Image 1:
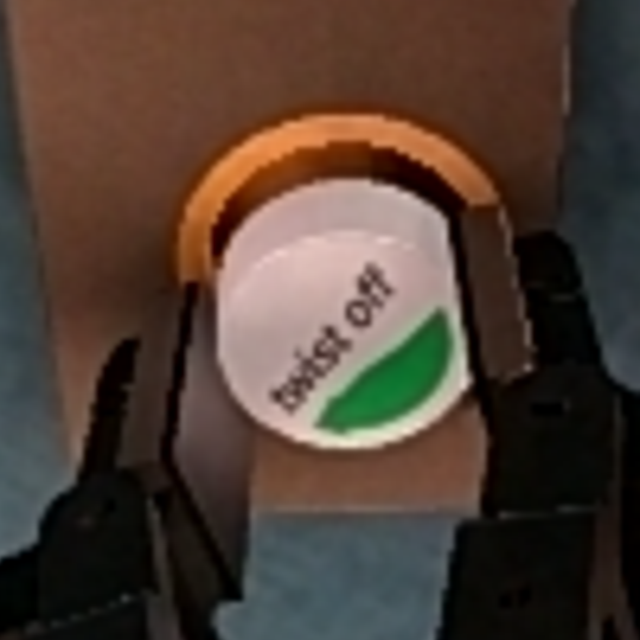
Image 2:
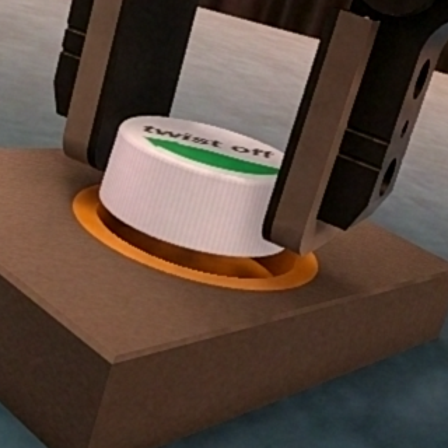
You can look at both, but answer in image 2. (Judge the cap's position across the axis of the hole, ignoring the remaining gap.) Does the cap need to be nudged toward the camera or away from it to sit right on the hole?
Away from it
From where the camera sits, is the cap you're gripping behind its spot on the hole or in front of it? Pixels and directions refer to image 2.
In front
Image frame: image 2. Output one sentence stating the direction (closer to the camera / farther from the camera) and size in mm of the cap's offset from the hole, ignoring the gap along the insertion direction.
The cap is 1.7 mm closer to the camera.
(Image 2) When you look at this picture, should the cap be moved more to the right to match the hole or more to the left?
right
